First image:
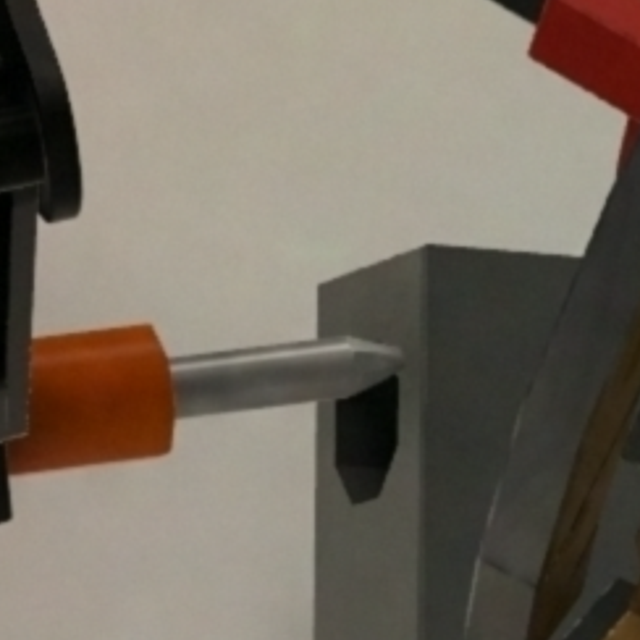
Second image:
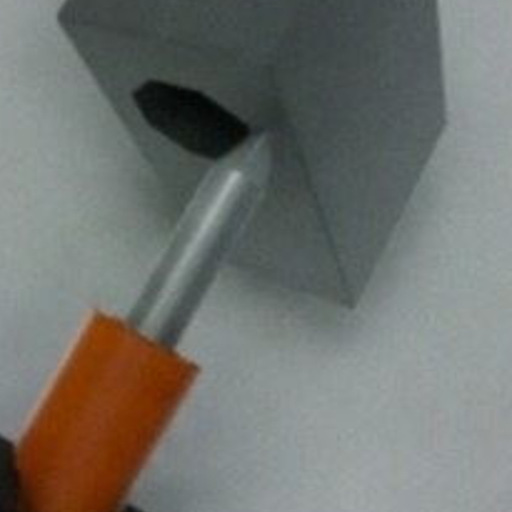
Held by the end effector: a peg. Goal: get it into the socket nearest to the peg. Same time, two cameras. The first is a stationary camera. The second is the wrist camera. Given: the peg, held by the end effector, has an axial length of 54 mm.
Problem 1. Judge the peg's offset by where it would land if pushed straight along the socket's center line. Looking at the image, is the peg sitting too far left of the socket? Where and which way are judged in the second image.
No
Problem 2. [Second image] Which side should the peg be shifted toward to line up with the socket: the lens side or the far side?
the far side
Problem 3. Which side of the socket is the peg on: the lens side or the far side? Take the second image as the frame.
the lens side
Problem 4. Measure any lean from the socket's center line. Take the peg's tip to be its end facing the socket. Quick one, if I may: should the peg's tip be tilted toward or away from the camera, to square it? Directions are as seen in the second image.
Away
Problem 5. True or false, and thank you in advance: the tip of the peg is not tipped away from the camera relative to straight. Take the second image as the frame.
True
